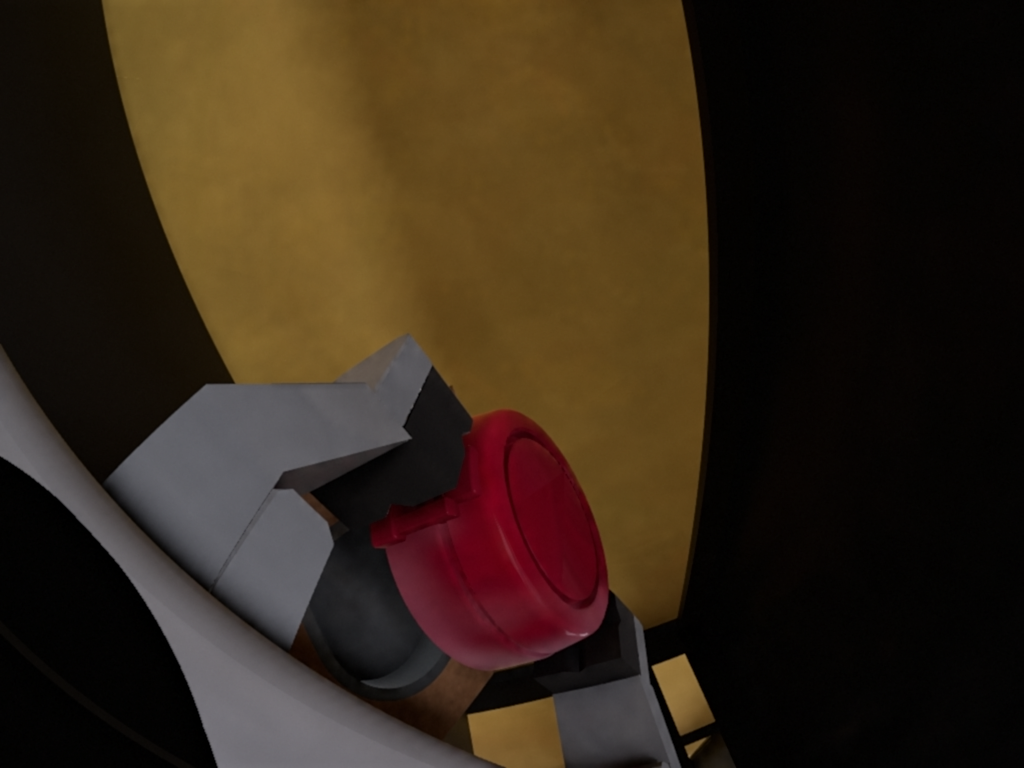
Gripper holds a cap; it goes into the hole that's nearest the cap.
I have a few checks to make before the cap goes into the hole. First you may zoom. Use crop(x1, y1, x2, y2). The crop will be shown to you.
crop(70, 198, 640, 768)
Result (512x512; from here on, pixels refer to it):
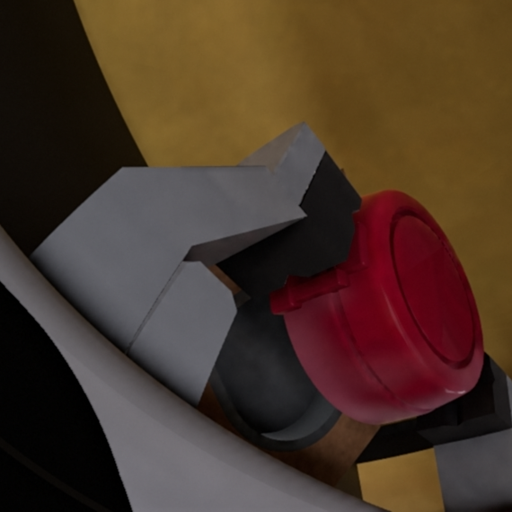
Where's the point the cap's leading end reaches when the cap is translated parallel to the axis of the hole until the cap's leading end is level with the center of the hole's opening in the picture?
(246, 319)
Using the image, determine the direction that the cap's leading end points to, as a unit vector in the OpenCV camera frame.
[-0.84, 0.45, 0.32]
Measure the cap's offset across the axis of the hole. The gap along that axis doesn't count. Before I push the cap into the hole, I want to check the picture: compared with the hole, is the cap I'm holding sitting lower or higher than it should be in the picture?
higher
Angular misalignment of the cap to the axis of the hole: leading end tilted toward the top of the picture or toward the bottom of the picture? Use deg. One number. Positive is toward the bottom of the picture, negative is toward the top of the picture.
14
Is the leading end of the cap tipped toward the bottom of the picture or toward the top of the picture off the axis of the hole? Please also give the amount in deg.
down, 14°
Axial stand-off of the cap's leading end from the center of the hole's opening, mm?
37.5 mm
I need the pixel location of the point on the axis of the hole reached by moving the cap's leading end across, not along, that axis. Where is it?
(399, 367)
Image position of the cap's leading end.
(354, 314)
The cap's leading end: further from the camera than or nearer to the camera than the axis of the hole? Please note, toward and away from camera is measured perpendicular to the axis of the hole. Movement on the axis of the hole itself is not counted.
nearer
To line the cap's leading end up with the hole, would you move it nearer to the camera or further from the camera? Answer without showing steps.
further
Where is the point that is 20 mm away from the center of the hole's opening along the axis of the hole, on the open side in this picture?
(340, 366)
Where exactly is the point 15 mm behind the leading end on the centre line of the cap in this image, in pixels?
(420, 290)
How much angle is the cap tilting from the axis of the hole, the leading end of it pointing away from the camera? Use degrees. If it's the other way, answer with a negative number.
-6
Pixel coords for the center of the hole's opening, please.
(288, 362)
